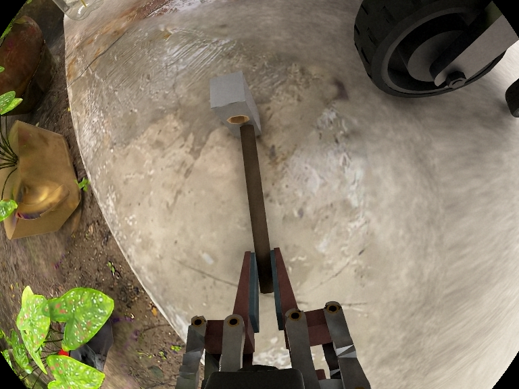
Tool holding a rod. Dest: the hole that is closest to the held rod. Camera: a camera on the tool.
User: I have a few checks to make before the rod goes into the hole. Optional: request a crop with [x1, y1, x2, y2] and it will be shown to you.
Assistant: [200, 80, 300, 180]
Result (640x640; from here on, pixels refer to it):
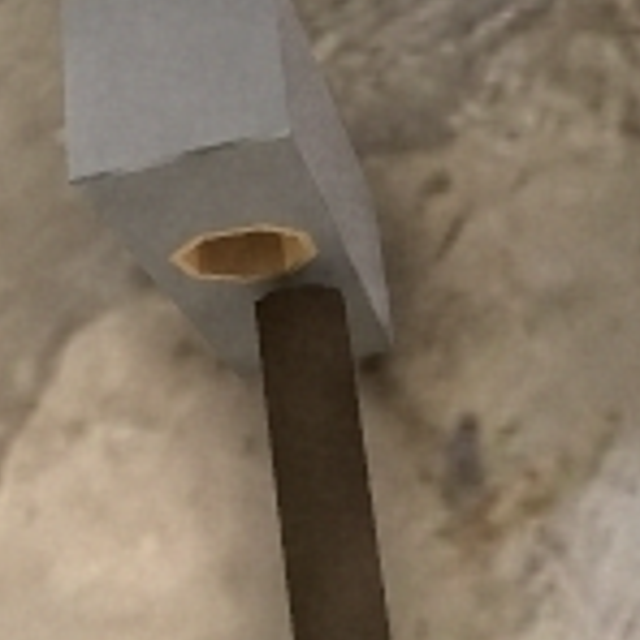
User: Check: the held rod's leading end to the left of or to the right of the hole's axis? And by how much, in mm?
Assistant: Right, 6.2 mm
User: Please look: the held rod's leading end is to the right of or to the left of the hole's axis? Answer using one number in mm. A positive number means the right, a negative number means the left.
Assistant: +6.2
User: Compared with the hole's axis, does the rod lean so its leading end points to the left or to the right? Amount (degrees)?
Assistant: 0°
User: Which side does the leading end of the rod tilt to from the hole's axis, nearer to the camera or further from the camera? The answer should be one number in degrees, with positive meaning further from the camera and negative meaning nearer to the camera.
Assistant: 0
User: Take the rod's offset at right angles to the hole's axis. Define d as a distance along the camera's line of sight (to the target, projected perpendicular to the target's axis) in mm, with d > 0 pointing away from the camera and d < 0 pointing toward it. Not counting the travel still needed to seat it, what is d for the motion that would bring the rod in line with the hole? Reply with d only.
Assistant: -9.1
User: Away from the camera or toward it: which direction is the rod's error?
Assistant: Away from the camera.
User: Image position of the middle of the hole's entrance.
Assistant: [244, 255]
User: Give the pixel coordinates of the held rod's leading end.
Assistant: [299, 300]
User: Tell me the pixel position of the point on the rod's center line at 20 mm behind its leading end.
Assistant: [317, 445]
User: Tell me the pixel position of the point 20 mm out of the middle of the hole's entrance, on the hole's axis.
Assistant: [260, 404]
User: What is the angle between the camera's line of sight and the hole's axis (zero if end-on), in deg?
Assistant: 64°
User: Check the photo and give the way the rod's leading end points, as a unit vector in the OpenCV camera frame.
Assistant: [-0.13, -0.99, 0.09]
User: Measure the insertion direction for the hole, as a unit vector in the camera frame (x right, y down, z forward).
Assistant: [-0.12, -0.99, 0.09]
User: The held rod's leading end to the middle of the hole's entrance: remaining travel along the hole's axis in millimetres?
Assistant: 3.1 mm
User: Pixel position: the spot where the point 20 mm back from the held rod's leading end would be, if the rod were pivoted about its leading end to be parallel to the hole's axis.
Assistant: [317, 445]
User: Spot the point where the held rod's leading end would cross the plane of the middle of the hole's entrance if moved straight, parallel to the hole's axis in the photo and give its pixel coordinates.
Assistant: [297, 279]
